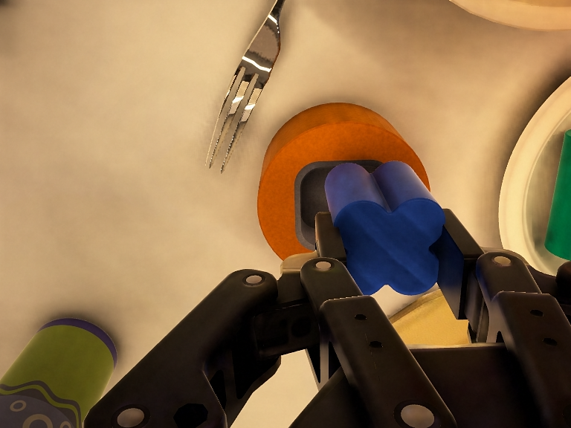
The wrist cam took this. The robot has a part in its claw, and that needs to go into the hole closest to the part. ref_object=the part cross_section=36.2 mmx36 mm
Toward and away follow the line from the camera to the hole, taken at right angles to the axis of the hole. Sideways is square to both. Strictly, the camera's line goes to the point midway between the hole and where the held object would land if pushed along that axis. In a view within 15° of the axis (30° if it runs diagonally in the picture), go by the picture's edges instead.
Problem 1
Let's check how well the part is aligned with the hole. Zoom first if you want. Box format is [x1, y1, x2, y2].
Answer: [240, 40, 490, 290]
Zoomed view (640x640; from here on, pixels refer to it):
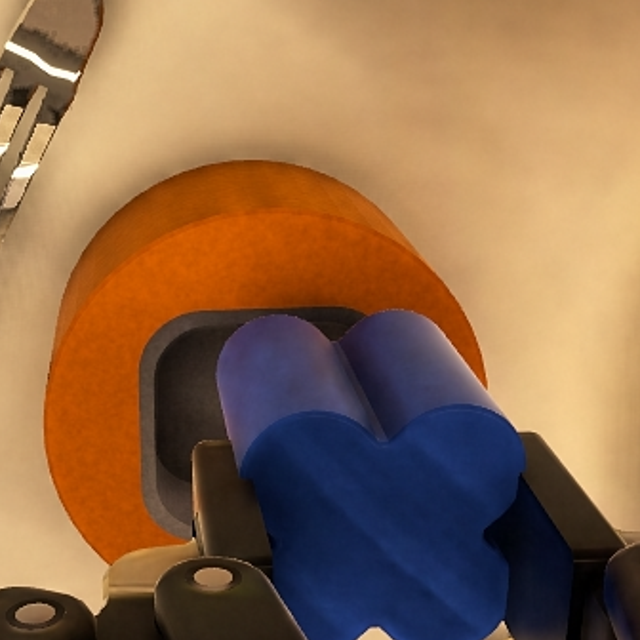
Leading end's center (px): (330, 420)
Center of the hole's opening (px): (265, 429)
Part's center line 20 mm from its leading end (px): (353, 475)
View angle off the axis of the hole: 24 deg
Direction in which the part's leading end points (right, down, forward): [0.00, -0.41, 0.91]
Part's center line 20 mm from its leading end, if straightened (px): (352, 474)
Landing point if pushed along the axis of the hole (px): (317, 386)

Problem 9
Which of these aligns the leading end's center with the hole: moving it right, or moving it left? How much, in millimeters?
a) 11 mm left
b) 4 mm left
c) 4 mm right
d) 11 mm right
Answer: a

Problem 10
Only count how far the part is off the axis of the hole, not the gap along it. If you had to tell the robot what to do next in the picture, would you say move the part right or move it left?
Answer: I'd say move it left.

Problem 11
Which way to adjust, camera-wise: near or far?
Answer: Far.

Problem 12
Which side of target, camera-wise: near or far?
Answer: Near.

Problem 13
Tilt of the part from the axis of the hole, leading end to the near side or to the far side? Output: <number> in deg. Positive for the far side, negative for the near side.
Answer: 0

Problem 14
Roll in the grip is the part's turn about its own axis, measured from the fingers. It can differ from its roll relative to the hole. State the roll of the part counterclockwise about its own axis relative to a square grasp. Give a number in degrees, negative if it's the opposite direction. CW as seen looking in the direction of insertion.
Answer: 0
